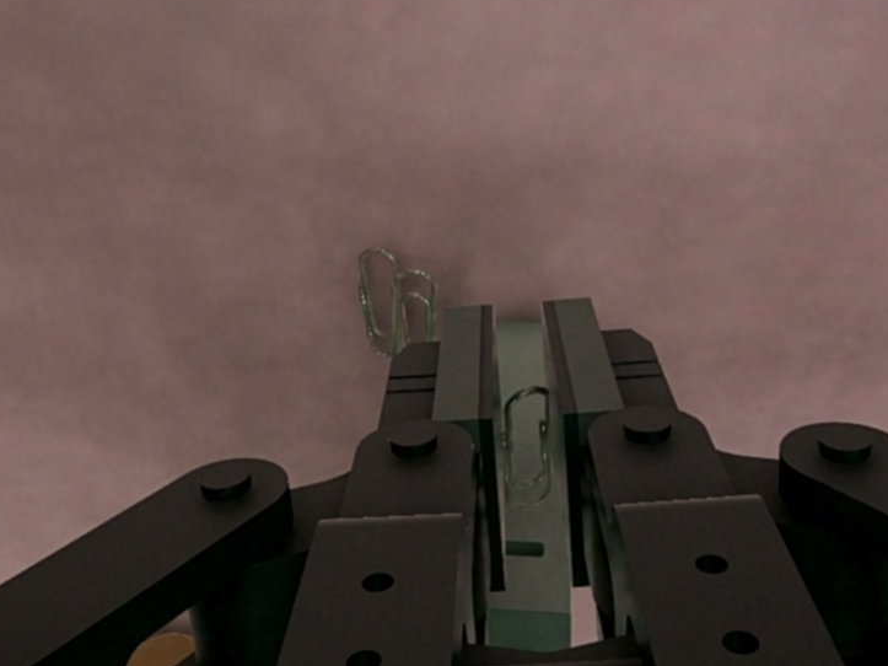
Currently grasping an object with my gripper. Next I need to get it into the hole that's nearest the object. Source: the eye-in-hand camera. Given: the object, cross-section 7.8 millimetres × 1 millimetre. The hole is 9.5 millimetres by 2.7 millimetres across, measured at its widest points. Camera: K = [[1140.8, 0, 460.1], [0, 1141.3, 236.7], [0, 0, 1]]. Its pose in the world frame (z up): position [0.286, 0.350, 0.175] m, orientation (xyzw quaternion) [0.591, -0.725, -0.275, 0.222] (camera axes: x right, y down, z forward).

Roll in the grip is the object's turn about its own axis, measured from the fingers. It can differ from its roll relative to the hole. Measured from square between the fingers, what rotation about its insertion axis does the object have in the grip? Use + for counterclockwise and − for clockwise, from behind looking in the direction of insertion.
19°

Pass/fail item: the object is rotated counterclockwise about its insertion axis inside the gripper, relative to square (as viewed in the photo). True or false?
True

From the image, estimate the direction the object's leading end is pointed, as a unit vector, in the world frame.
[-0.99, 0.13, -0.06]

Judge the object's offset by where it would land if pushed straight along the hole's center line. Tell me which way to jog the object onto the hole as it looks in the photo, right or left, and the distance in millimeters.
Left, 2.6 millimeters

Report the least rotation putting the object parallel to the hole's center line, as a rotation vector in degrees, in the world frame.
[0, 3, -1]

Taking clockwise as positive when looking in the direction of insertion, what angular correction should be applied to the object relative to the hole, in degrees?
25°

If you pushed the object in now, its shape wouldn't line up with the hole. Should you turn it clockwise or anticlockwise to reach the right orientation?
Turn it clockwise.

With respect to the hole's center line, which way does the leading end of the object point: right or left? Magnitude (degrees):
Right, 1°

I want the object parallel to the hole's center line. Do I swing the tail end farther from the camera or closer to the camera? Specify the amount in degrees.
Farther, 3°

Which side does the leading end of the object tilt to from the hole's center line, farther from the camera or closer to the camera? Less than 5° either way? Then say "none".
none

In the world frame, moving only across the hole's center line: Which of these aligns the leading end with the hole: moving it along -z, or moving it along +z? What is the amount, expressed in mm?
+z, 0.3 mm

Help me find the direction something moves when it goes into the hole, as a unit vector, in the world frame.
[-0.99, 0.15, 0.00]
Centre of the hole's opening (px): [514, 548]
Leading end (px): [530, 506]
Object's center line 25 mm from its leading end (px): [524, 405]
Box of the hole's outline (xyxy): [484, 539, 544, 557]
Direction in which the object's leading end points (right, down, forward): [0.07, 0.71, 0.70]
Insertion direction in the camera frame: [0.05, 0.75, 0.66]
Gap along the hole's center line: 10.4 mm
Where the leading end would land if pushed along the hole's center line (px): [531, 546]
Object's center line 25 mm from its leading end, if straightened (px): [527, 397]
